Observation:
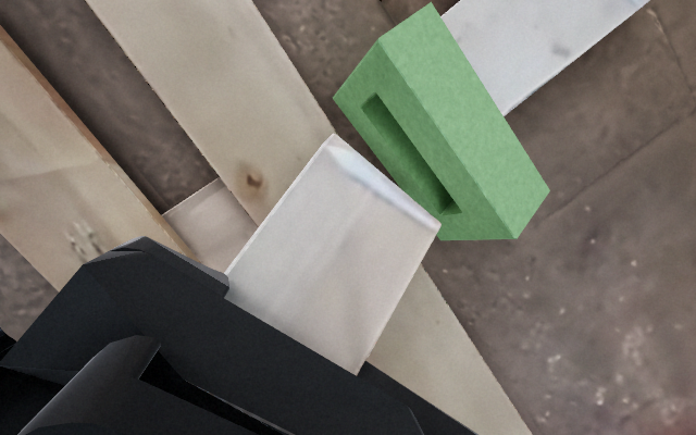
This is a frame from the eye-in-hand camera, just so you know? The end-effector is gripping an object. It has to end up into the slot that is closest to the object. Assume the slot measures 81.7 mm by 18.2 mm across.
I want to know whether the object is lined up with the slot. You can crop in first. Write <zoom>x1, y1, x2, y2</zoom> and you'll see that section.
<zoom>130, 5, 560, 435</zoom>
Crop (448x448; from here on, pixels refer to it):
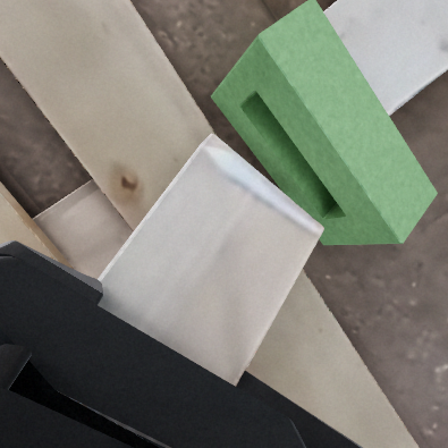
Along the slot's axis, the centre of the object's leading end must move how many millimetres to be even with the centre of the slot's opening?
20.6 mm
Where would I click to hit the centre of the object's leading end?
(266, 185)
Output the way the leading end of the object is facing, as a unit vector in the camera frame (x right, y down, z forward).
[0.53, -0.80, 0.29]
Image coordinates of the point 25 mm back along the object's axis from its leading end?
(242, 223)
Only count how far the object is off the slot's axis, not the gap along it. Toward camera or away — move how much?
2.2 mm toward the camera.
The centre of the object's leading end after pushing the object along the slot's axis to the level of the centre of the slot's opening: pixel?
(290, 162)
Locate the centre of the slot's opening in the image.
(292, 160)
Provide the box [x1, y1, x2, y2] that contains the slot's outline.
[238, 89, 346, 219]
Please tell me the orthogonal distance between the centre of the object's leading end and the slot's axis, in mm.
2.2
